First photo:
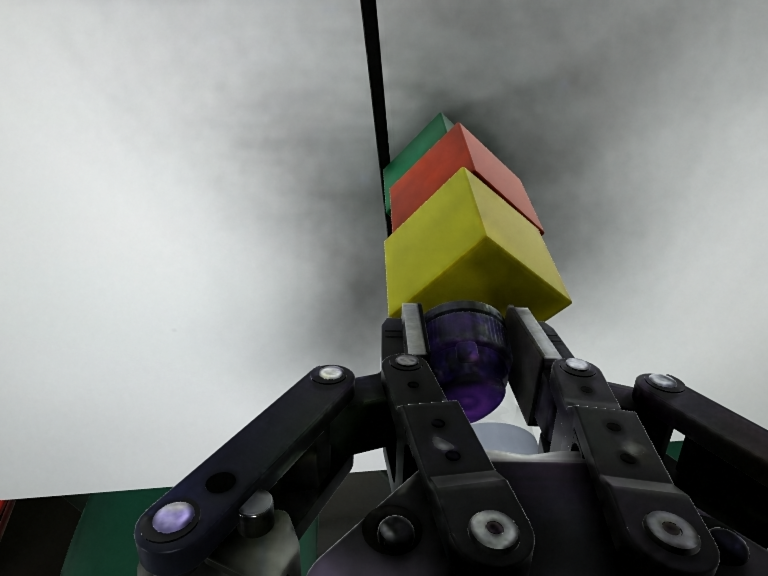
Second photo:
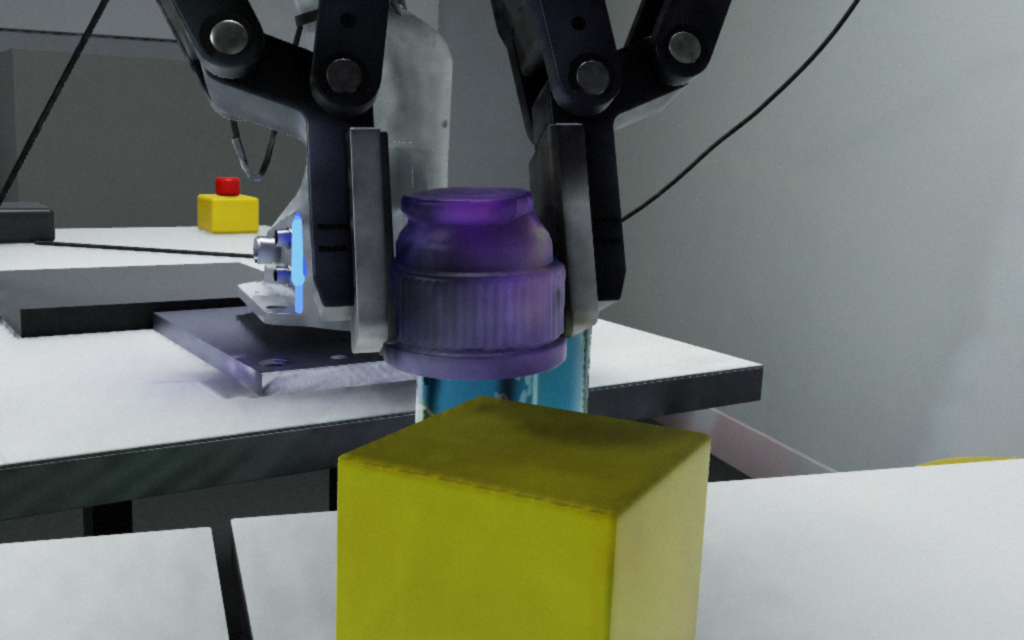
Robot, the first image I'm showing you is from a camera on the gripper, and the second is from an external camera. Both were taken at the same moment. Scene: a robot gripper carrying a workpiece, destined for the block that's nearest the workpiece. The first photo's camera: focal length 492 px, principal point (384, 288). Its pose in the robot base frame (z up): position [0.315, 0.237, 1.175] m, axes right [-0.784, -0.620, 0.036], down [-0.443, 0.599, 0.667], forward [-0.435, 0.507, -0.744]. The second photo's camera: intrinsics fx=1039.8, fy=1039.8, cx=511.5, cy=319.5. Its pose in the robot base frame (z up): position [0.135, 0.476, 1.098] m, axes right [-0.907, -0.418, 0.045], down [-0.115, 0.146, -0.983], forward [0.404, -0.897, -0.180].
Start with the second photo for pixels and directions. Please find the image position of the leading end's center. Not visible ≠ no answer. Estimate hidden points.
(475, 356)
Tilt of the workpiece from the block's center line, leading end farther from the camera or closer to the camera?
Farther
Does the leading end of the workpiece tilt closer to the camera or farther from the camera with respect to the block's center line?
Farther
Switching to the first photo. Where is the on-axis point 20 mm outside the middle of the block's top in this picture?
(490, 351)
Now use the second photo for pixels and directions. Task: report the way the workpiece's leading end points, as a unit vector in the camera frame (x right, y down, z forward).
[0.00, 0.98, 0.22]
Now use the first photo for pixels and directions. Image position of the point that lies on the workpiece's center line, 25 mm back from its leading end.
(467, 392)
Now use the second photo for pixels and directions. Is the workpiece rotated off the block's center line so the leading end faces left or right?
Right
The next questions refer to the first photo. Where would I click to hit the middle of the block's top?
(480, 311)
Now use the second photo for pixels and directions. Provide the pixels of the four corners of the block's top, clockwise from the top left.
(334, 453), (479, 393), (713, 433), (616, 515)
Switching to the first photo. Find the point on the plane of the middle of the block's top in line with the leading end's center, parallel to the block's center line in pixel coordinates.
(453, 302)
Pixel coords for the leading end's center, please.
(459, 331)
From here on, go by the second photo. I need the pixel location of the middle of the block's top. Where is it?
(535, 443)
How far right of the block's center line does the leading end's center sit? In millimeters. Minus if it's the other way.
-11.3
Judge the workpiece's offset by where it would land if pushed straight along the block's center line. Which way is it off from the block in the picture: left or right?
Left
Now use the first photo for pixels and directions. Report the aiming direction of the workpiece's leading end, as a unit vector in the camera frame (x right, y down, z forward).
[0.01, -0.69, 0.73]
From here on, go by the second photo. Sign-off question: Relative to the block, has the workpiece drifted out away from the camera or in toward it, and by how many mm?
Out away from the camera, 2.0 mm
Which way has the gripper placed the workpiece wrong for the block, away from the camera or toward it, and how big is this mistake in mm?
Away from the camera, 2.0 mm.
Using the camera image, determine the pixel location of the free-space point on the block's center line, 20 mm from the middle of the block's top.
(541, 331)
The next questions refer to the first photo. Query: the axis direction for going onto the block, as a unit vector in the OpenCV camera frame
[-0.04, -0.67, 0.74]
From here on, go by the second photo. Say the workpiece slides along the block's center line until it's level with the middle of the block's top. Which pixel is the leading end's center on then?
(471, 437)
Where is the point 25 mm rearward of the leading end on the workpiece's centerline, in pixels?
(474, 214)
